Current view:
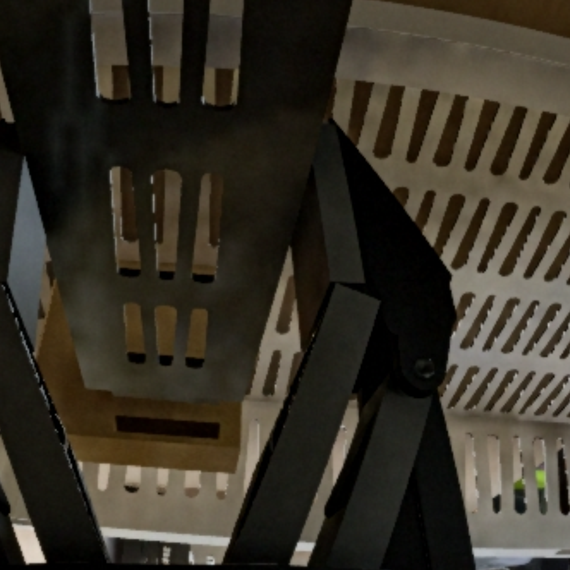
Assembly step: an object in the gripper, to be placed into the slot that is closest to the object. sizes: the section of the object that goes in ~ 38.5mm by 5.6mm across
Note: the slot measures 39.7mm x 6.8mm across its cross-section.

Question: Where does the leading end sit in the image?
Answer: [166, 393]

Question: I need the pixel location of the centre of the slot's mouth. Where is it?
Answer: [166, 427]

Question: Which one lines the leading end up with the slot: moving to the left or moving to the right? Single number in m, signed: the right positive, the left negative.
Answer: 0.0004

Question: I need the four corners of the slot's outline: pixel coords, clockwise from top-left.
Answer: [115, 415], [220, 423], [219, 439], [113, 431]

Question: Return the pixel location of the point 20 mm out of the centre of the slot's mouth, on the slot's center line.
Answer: [167, 398]

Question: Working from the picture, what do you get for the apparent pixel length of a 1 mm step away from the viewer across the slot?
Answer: 2.3

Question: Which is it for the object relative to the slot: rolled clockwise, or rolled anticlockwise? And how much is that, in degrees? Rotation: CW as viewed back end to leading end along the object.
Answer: 1° clockwise

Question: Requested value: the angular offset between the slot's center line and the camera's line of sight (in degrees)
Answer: 30

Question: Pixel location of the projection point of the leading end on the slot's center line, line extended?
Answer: [167, 405]

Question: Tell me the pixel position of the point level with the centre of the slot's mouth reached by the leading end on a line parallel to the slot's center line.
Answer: [166, 415]

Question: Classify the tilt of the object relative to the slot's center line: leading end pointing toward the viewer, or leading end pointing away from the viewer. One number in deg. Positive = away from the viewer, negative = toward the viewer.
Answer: 11

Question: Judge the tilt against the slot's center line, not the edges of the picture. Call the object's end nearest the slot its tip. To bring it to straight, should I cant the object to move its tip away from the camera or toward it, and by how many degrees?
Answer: Tip toward the camera, 11°

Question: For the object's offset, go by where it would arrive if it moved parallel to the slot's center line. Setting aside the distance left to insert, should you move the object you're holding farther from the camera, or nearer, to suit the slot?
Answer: Nearer

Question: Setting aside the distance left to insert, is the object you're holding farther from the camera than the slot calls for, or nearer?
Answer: Farther

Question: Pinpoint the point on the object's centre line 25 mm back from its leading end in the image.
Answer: [166, 364]

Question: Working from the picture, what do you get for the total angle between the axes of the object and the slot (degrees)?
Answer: 11
